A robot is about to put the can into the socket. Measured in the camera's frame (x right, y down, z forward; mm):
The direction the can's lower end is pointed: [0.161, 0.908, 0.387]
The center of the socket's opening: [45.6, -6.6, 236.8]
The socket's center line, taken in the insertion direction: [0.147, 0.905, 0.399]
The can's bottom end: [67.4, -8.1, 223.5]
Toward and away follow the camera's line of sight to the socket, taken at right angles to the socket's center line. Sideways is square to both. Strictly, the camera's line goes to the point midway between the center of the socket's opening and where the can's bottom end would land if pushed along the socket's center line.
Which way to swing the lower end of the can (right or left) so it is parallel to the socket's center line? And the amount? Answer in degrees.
Left, 1 degree

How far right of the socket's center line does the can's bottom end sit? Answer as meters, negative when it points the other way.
0.0244

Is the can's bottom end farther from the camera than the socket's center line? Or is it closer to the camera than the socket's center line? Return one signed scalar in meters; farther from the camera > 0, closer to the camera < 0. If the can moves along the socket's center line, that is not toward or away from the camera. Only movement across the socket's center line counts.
-0.0069

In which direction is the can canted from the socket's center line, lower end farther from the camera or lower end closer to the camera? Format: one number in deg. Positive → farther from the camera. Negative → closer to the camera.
0
